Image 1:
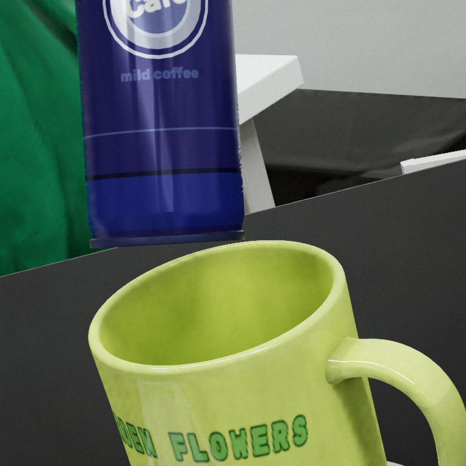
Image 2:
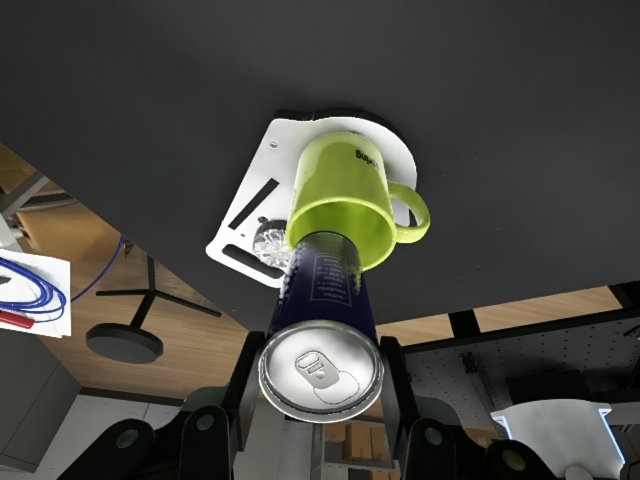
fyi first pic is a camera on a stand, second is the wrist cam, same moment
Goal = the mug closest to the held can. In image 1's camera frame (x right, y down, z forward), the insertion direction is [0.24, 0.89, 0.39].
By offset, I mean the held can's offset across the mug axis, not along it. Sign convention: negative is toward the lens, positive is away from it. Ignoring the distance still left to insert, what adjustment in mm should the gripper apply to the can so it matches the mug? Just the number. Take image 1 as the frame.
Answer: -6

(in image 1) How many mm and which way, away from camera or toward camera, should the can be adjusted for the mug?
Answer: 6 mm toward the camera.

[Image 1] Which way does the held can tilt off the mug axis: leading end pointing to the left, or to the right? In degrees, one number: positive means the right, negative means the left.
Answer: -13

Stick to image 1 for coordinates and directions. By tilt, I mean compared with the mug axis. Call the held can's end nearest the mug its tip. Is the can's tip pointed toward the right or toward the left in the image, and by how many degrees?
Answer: Toward the left, 13°

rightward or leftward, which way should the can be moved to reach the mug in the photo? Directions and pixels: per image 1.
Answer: rightward

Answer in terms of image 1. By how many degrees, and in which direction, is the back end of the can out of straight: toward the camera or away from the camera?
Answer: 23°, away from the camera
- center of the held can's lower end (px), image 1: (167, 243)
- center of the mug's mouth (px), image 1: (214, 299)
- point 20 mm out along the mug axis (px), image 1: (199, 245)
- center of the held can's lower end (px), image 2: (325, 262)
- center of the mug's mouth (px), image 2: (340, 241)
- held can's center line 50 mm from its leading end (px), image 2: (323, 299)
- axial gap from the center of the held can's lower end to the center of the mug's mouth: 21 mm
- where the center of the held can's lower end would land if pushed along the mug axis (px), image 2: (326, 240)
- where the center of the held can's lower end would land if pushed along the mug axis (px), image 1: (184, 300)

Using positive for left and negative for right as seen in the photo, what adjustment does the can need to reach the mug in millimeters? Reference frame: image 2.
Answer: -11 mm

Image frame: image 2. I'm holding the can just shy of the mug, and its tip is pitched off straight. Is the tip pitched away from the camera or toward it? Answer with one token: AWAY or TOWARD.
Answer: AWAY

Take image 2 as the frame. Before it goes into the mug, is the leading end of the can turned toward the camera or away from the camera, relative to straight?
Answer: away

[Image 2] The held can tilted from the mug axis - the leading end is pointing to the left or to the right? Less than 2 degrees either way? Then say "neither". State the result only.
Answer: neither

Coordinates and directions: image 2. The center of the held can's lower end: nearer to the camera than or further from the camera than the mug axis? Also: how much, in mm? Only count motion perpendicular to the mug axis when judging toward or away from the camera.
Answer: 0 mm
